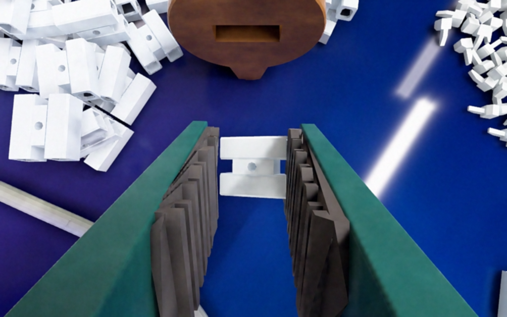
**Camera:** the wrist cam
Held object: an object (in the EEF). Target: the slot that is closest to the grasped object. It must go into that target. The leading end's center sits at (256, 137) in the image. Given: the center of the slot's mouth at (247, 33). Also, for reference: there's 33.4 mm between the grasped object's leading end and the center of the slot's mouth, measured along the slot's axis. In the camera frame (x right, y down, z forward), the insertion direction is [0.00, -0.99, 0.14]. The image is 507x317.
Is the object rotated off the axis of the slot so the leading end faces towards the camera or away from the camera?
Towards

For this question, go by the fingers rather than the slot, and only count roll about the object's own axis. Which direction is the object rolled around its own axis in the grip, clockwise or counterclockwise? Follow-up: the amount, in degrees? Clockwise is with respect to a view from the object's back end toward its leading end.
Counterclockwise, 20 degrees

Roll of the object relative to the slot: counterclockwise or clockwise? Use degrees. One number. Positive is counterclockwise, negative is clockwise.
19

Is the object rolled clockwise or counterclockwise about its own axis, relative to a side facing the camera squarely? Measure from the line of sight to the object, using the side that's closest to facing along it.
Counterclockwise

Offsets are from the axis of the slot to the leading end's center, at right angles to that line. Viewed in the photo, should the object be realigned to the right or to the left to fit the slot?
Left

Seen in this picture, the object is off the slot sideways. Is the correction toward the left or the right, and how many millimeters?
Toward the left, 3.0 mm
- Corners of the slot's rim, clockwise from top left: (211, 25), (282, 25), (279, 41), (215, 41)
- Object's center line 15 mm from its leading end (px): (255, 187)
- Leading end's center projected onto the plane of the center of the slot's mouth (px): (256, 33)
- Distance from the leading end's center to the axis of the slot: 3.0 mm
